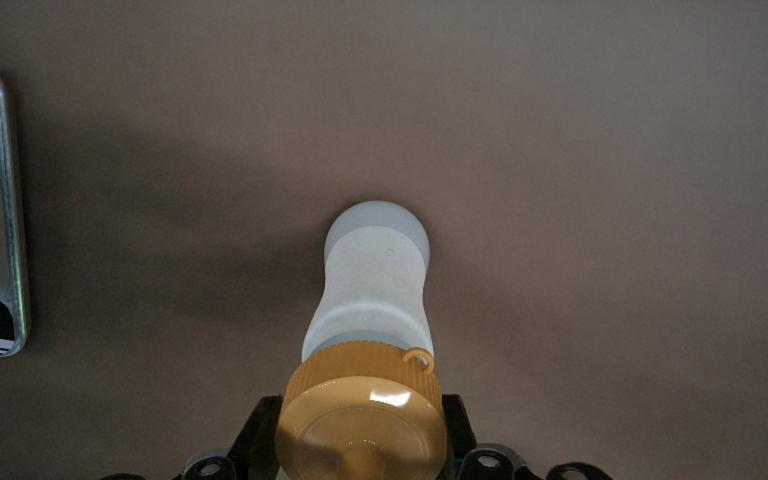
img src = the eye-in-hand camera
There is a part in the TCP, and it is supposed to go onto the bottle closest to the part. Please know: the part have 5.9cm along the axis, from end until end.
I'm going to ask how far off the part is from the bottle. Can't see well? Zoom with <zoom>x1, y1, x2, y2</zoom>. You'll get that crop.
<zoom>240, 240, 480, 480</zoom>
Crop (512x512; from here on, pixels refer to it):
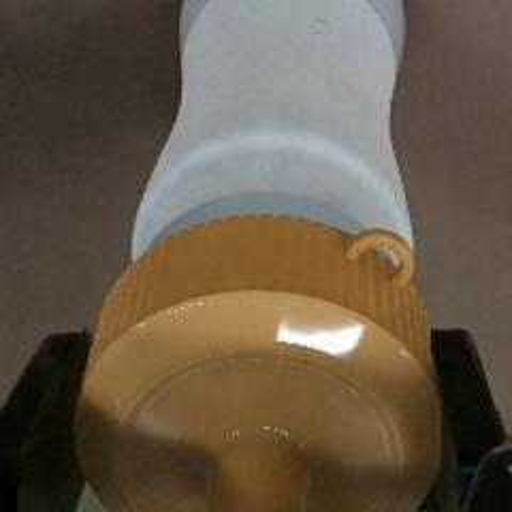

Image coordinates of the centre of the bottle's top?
[271, 269]

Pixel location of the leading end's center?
[264, 353]

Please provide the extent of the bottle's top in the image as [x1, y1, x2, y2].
[134, 145, 408, 382]

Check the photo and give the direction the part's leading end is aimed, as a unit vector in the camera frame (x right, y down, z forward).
[0.00, -0.38, 0.93]

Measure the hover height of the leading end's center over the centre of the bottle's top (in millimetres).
23.3 mm

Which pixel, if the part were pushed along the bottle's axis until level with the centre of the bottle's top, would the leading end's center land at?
[272, 269]

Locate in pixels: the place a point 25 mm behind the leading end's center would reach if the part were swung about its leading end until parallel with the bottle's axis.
[254, 477]

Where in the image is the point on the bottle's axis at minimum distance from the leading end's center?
[263, 354]

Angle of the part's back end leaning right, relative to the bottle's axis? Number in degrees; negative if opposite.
+1.2

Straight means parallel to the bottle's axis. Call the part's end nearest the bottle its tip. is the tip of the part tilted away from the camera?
no

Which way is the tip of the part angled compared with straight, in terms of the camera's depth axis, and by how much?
Toward the camera, 3.9°
